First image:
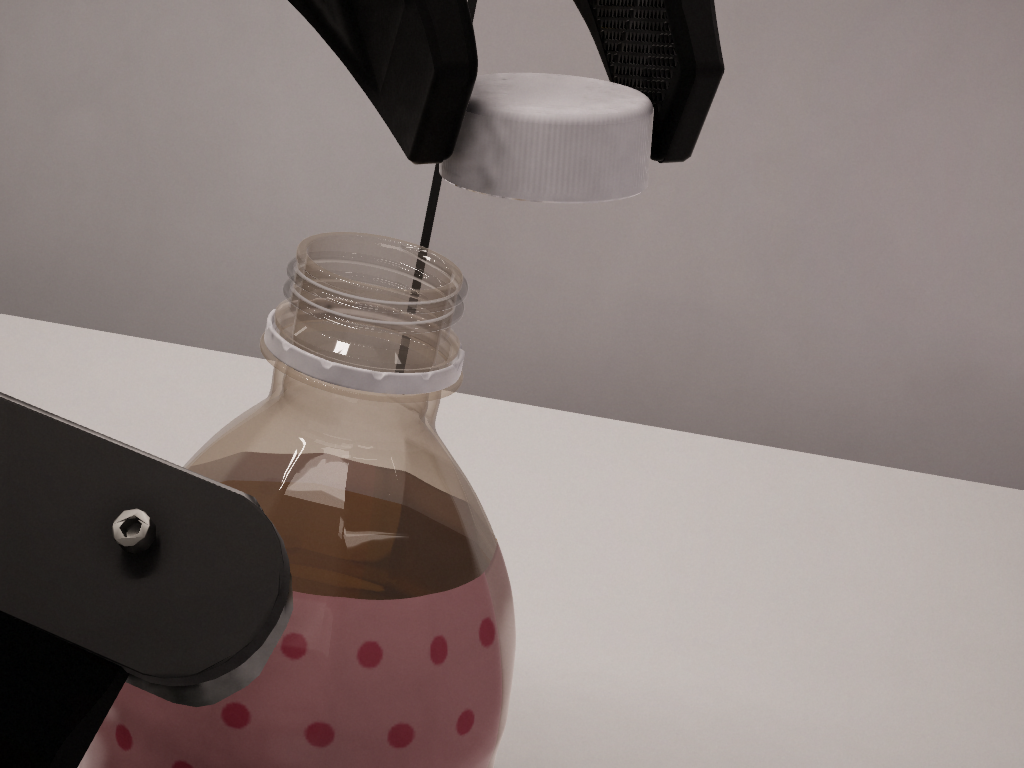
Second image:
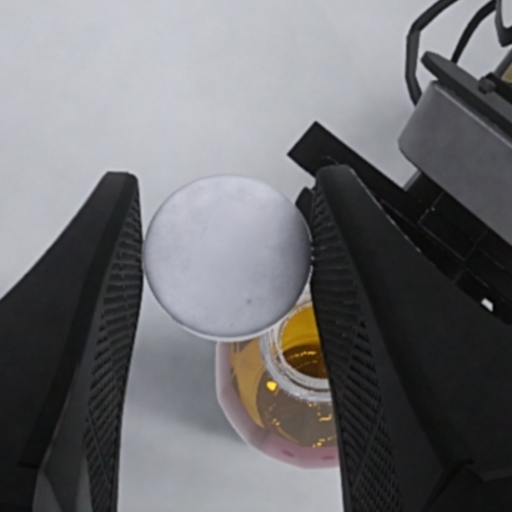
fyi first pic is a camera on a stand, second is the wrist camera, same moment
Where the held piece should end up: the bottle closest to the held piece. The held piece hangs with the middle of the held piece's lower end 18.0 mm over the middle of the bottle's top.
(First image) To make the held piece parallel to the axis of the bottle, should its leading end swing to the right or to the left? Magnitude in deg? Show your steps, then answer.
Leading end at x=543, y=179
10 mm back along its center line: x=548, y=110
If it were straight, that would be at x=557, y=113
The difference has a component of 9.5 px to the left
At about 6.99 px/mm, that's 9.5 / 6.99 = 1.4 mm
Its back end leans asin(1.4 / 10) = 8° that way, so its leading end points to the right
Answer: Left, 8°
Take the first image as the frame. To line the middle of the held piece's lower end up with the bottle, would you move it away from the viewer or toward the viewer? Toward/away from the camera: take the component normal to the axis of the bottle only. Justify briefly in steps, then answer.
Leading end at x=543, y=179, bottle at x=381, y=260
Gap along the axis ≈ 18.0 mm
Pushed straight on, it lands at x=519, y=295
Its miss has a component of 6.6 px toward the viewer
Scale that way ≈ 2.18 px/mm
Offset = 6.6 / 2.18 = 3.0 mm
Answer: Away
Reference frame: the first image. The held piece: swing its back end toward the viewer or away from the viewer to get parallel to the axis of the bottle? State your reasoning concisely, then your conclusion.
Leading end at x=543, y=179
10 mm back along its center line: x=548, y=110
If it were straight, that would be at x=557, y=113
The difference has a component of 1.2 px away from the viewer
At about 1.85 px/mm, that's 1.2 / 1.85 = 0.6 mm
Its back end leans asin(0.6 / 10) = 3° that way, so its leading end points toward the viewer
Answer: Toward
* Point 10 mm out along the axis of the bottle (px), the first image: x=394, y=196
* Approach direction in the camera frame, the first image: [-0.19, 0.92, 0.35]
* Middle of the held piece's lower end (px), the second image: x=228, y=264
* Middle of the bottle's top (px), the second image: x=324, y=330
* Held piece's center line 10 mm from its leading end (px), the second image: x=227, y=255
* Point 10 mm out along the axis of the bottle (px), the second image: x=325, y=321
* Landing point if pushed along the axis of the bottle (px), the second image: x=238, y=287
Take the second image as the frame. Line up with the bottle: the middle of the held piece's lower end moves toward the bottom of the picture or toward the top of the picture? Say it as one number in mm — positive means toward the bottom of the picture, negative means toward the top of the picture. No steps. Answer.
10.5
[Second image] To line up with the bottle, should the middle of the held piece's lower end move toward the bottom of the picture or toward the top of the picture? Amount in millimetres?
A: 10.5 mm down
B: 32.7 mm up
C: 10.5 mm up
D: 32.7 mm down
A
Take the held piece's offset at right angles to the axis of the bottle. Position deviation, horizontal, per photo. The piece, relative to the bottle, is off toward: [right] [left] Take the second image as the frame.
Left
